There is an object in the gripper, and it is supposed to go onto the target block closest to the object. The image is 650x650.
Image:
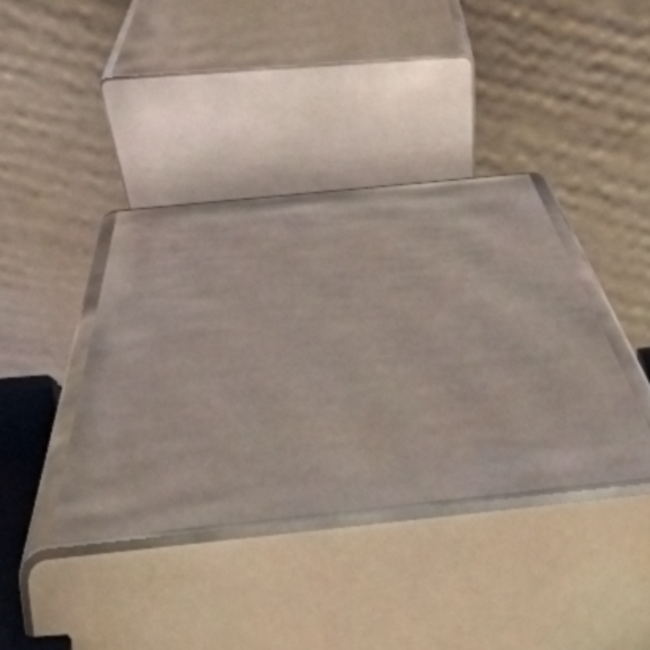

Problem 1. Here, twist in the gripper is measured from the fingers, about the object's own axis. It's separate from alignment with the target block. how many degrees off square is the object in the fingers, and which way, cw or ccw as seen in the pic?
2° ccw

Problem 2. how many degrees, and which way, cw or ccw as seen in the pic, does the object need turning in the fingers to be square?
2° cw

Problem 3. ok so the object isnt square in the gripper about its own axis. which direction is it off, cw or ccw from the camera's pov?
ccw

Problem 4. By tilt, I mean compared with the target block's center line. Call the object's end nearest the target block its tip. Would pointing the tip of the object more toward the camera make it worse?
No

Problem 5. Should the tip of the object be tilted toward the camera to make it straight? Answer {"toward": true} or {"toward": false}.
{"toward": true}

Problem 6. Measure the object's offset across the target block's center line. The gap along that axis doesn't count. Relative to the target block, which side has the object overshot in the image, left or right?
Right

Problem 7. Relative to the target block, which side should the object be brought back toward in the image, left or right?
Left

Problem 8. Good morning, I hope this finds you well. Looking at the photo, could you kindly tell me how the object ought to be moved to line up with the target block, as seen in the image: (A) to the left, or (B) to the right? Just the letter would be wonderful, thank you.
A

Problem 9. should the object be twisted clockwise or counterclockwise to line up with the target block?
clockwise

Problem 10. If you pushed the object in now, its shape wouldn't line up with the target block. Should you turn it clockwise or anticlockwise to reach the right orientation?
Turn it clockwise.
